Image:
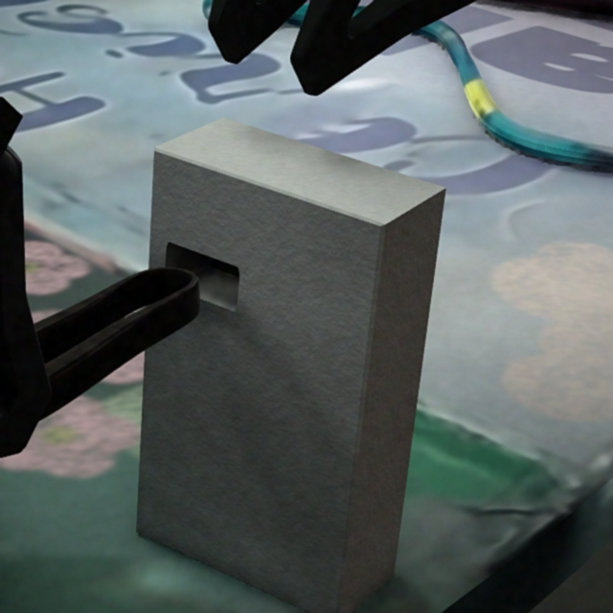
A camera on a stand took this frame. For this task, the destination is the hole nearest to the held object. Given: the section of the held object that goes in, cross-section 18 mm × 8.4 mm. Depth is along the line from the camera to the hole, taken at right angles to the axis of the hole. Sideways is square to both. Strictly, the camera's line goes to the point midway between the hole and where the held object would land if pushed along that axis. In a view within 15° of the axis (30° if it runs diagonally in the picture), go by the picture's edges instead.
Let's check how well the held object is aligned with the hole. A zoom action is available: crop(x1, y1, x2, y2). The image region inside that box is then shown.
crop(10, 120, 290, 400)
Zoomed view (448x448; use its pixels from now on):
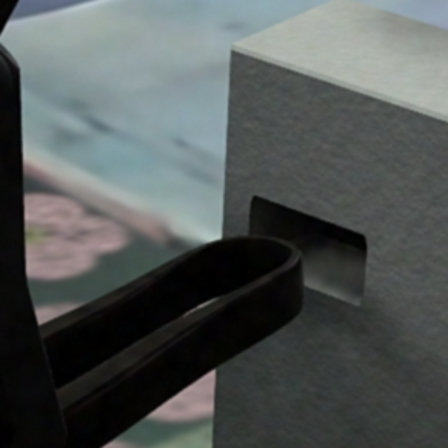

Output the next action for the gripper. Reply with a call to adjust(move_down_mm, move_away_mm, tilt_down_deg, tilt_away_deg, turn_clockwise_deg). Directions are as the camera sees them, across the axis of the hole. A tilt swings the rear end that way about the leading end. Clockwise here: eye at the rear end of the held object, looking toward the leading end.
adjust(0.1, 0.2, 0, 0, 7)

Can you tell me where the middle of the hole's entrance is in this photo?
(306, 250)

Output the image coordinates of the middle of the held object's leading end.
(280, 263)

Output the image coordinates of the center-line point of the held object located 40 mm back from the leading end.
(103, 363)

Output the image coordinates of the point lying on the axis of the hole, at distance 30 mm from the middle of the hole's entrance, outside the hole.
(179, 320)

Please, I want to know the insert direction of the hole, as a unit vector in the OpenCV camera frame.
[0.54, -0.34, 0.77]

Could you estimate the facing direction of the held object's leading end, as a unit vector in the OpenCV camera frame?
[0.53, -0.34, 0.77]

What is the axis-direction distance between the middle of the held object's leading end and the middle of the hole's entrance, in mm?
6.5 mm

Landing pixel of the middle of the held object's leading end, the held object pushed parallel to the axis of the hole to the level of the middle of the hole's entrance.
(306, 249)

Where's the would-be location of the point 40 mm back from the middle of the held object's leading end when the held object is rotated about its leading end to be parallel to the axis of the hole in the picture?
(103, 362)

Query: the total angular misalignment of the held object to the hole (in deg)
0°
